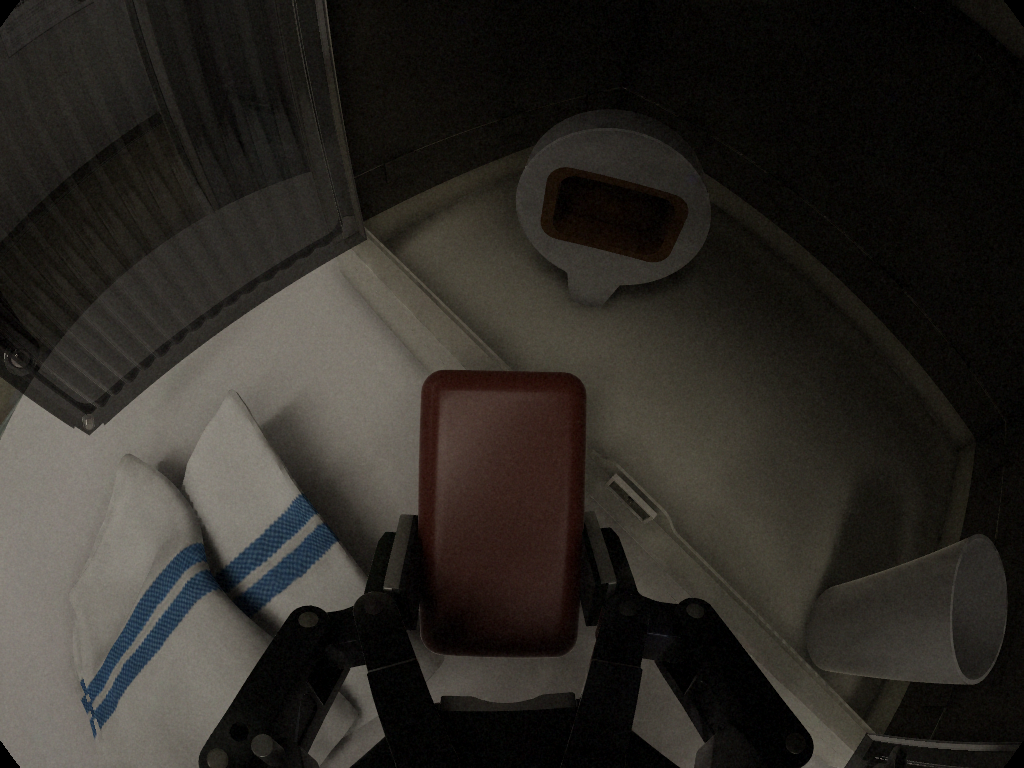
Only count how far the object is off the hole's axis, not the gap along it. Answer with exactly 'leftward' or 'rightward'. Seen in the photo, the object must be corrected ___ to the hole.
rightward
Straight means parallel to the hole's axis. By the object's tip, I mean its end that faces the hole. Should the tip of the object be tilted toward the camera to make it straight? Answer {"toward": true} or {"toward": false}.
{"toward": false}
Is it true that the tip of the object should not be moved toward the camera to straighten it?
Yes
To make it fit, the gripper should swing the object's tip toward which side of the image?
Right
